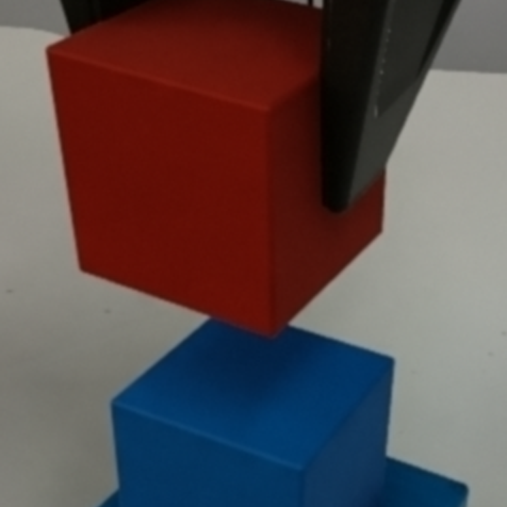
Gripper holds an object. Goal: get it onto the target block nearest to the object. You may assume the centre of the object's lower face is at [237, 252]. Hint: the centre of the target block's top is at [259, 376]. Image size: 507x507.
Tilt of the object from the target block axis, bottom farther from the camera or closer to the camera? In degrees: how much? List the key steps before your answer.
If it were straight, the object would be seen about 62° from end-on
It's seen about 59° from end-on
Its upper end leans 62 - 59 = 3° closer to the camera, so its bottom points farther from the camera
=> Farther, 3°
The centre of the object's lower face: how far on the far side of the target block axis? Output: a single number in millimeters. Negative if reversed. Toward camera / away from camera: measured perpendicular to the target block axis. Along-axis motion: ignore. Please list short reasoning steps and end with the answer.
Bottom at [237, 252], target block at [259, 376]
Gap along the axis ≈ 18.4 mm
Pushed straight on, it lands at [239, 368]
Its miss has a component of 7.6 px farther from the camera
Scale that way ≈ 4.01 px/mm
Offset = 7.6 / 4.01 = 1.9 mm
=> 1.9
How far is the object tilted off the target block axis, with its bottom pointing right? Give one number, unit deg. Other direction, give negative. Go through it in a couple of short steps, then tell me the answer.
Bottom at [237, 252]
20 mm back along its center line: [231, 107]
If it were straight, that would be at [235, 103]
The difference has a component of 4.1 px left
At about 8.51 px/mm, that's 4.1 / 8.51 = 0.5 mm
Its upper end leans asin(0.5 / 20) = 1° that way, so its bottom points right
=> 1
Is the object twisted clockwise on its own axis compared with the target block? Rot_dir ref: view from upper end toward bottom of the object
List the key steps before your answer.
Across its bottom, its midline runs from [148, 223] to [333, 283]
Matched to the target block, that would run from [146, 224] to [335, 281]
So it's rolled about 2° clockwise
=> Yes
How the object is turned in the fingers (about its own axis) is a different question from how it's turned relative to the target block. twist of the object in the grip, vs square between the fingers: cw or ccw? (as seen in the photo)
cw
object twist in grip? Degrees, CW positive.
+2°
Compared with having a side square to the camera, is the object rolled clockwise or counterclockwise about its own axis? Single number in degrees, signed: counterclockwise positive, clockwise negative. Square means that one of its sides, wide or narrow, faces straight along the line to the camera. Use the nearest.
-34
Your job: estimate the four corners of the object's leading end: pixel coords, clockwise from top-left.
[77, 272], [209, 180], [384, 233], [273, 341]
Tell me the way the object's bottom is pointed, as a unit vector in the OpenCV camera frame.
[-0.07, 0.78, 0.62]
